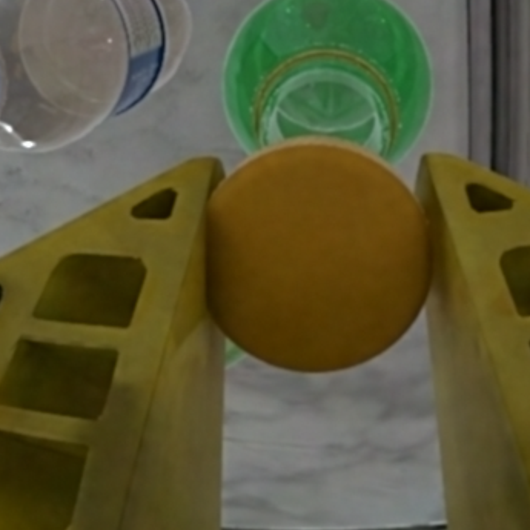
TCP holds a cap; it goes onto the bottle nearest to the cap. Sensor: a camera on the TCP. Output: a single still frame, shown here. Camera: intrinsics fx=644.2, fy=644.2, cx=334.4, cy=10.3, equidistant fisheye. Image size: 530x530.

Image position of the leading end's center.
x=314, y=243

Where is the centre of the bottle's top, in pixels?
x=324, y=136

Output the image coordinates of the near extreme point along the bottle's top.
x=328, y=72

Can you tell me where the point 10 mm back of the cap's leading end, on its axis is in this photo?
x=313, y=260

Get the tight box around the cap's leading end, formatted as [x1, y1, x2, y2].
[206, 136, 423, 343]

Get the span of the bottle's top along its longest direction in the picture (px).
131 px

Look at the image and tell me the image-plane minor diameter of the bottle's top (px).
124 px

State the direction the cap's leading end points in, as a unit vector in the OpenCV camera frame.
[-0.01, 0.14, 0.99]

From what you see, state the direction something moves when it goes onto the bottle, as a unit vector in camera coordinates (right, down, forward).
[0.00, -0.05, 1.00]

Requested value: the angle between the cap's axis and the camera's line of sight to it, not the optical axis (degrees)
12.8 degrees

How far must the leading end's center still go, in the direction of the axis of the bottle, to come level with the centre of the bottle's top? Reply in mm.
Hard to tell when looking along the axis: about 32 to 46 mm. A look from the side would help.

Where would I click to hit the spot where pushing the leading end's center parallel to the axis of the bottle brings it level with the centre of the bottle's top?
x=320, y=165

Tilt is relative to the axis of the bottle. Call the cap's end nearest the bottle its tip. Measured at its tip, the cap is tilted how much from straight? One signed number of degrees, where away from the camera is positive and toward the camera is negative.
+11.1°

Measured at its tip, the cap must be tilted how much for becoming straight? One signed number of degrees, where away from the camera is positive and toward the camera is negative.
-11.1°

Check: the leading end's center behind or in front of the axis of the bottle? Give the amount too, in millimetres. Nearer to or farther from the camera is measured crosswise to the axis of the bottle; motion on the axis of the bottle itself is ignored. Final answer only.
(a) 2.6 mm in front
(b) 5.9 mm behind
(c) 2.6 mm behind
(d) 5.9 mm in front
b

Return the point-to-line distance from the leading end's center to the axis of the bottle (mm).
5.9 mm
